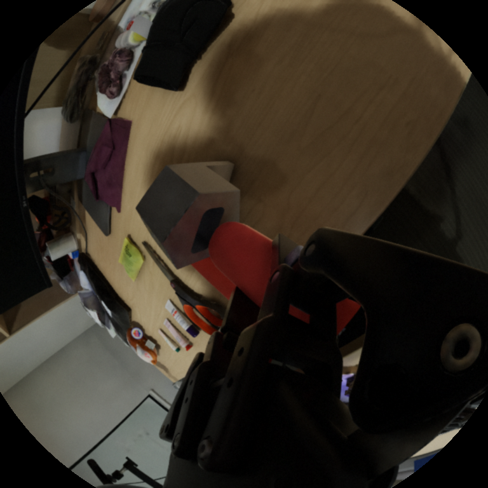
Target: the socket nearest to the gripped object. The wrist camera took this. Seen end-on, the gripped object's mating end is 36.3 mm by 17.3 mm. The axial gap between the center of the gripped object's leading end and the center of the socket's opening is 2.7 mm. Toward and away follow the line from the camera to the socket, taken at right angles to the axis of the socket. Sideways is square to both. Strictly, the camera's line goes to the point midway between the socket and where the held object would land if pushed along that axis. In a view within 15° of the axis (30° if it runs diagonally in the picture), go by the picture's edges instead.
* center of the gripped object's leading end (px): (217, 235)
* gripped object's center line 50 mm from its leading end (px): (271, 276)
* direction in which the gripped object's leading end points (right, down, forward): [-0.74, -0.54, 0.39]
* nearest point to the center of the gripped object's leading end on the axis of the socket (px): (209, 233)
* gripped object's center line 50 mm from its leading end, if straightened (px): (267, 281)
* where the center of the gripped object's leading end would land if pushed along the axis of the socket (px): (215, 233)
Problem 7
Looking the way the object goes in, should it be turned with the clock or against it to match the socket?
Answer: Against it
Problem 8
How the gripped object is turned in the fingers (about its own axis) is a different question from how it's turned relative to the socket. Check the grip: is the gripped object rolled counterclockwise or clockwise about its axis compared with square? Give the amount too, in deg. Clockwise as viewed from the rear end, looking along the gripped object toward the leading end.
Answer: clockwise, 11°
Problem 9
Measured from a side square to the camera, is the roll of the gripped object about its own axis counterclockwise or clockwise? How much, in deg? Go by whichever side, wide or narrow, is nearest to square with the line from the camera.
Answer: counterclockwise, 16°
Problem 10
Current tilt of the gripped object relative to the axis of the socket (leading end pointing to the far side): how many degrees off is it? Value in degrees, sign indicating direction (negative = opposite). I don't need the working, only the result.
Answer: 3
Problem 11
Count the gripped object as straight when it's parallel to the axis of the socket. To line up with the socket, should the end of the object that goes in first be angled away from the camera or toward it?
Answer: toward
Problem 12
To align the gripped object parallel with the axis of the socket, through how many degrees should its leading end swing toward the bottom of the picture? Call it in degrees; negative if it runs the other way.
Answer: -5
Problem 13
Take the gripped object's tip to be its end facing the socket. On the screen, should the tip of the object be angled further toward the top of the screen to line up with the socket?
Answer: Yes
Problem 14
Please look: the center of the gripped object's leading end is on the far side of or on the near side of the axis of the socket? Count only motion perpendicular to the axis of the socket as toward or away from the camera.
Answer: far side
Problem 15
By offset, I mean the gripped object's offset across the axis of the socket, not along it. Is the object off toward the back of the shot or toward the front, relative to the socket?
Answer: Toward the back
